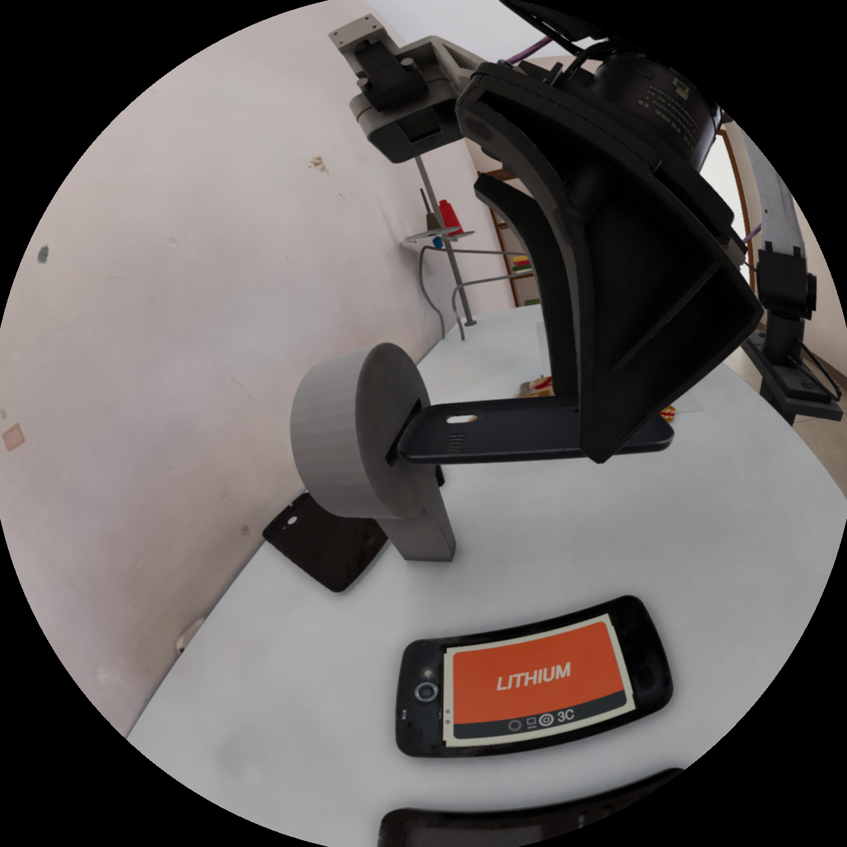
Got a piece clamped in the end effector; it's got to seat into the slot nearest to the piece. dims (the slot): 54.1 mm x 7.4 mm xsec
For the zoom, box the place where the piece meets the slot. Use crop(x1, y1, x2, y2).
crop(290, 230, 740, 680)
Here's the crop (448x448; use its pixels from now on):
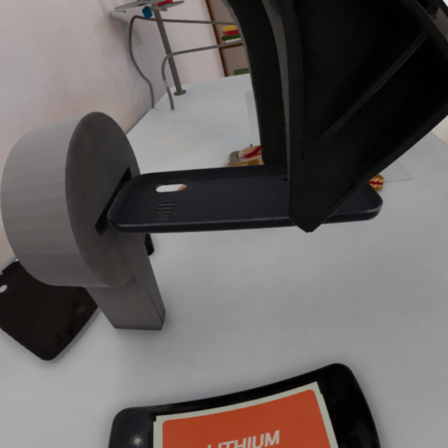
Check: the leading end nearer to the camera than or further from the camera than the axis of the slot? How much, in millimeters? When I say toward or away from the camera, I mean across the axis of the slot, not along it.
0.6 mm nearer
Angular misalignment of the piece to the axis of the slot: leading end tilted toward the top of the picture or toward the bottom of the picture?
up
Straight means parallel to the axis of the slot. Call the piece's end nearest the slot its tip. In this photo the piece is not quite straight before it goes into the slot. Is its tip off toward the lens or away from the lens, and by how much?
Toward the lens, 4°
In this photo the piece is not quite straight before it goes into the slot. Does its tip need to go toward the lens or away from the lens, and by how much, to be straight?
Away from the lens, 4°
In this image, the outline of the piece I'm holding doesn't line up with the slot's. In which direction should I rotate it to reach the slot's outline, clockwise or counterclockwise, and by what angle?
Counterclockwise, 5°.
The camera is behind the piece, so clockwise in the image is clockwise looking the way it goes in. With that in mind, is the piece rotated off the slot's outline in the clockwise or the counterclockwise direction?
It's rotated off in the clockwise direction.
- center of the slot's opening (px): [116, 197]
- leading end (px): [117, 200]
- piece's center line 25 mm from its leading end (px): [169, 198]
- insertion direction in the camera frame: [-0.92, 0.13, 0.36]
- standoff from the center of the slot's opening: 0.7 mm
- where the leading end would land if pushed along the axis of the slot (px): [116, 201]
